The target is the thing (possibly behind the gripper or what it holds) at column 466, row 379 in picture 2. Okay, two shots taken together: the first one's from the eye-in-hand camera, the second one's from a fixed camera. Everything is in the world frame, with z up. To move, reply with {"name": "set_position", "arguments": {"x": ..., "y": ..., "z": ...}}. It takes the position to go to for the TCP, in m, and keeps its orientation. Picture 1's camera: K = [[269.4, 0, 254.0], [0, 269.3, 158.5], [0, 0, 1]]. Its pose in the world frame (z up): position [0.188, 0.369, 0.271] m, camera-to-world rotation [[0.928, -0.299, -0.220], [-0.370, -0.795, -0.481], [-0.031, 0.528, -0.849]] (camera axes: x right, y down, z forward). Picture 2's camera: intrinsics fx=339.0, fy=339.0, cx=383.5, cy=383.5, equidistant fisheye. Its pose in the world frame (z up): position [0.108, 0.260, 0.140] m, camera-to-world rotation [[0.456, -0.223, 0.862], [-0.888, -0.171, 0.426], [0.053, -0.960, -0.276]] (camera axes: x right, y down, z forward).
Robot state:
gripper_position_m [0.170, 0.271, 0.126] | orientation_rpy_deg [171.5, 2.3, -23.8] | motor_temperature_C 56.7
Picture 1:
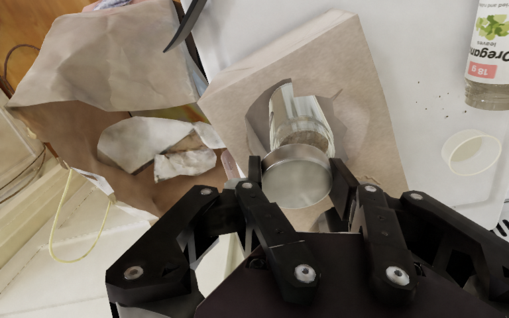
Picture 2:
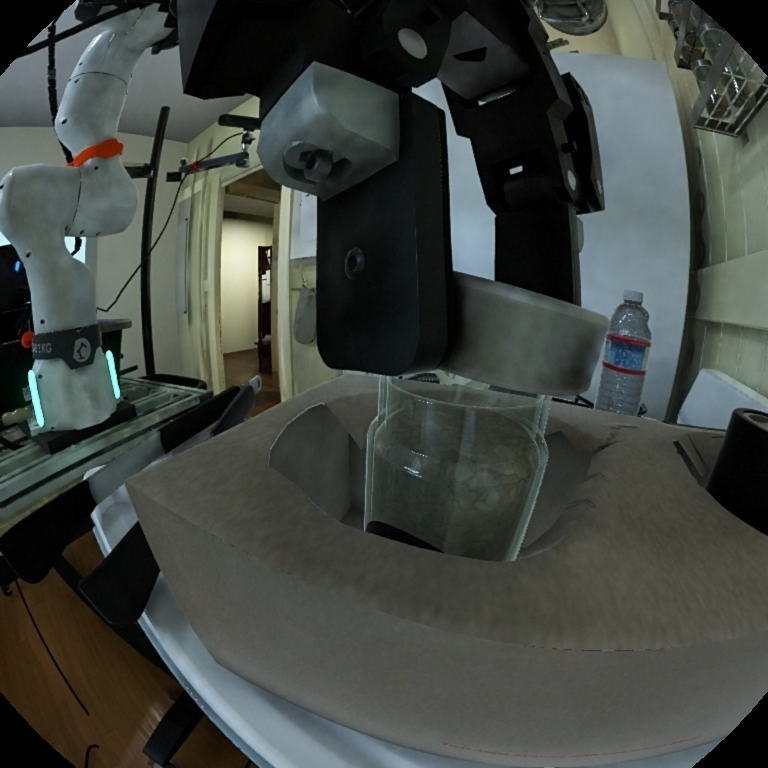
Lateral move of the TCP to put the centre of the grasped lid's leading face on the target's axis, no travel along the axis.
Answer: {"name": "set_position", "arguments": {"x": 0.179, "y": 0.274, "z": 0.126}}
